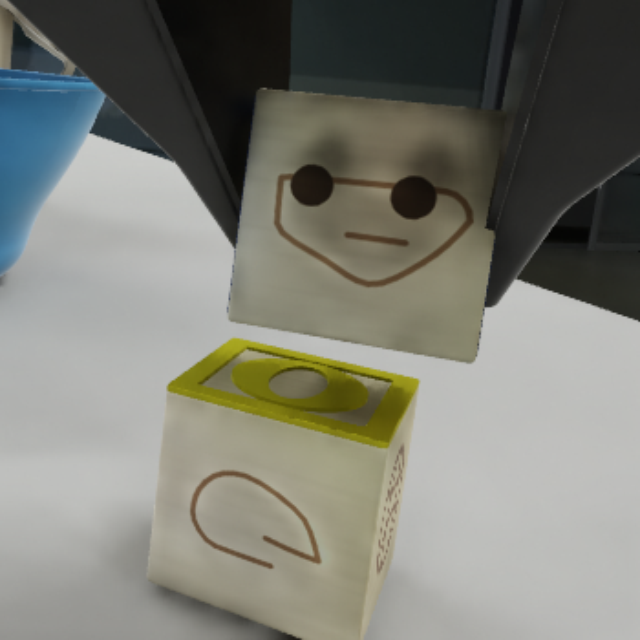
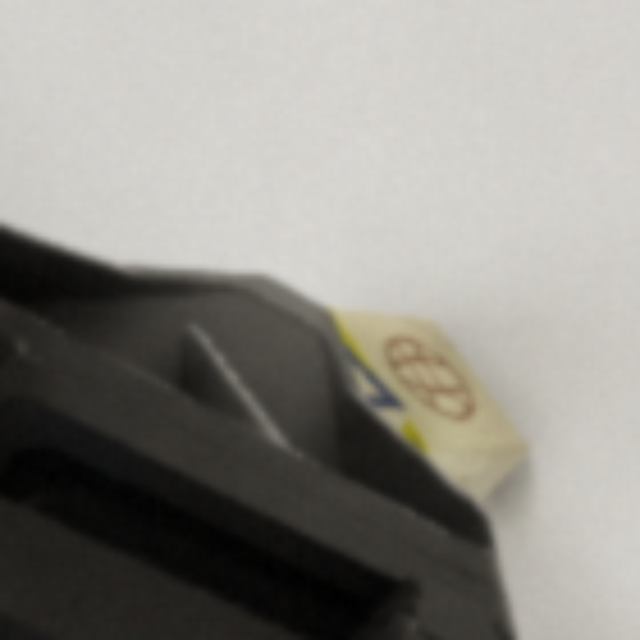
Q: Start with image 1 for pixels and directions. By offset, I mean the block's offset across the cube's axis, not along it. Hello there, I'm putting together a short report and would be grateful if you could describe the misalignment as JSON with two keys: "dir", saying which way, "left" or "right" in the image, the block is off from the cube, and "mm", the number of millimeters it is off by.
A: {"dir": "right", "mm": 5.4}
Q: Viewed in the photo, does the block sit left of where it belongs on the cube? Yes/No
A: No
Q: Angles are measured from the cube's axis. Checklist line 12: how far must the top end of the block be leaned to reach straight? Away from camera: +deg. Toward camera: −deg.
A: -4°
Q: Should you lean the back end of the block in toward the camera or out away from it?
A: toward
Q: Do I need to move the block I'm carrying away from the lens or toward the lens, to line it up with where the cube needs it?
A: I need to move it away from the lens.
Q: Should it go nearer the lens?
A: No
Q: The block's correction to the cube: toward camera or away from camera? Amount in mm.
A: Away from camera, 4.0 mm.
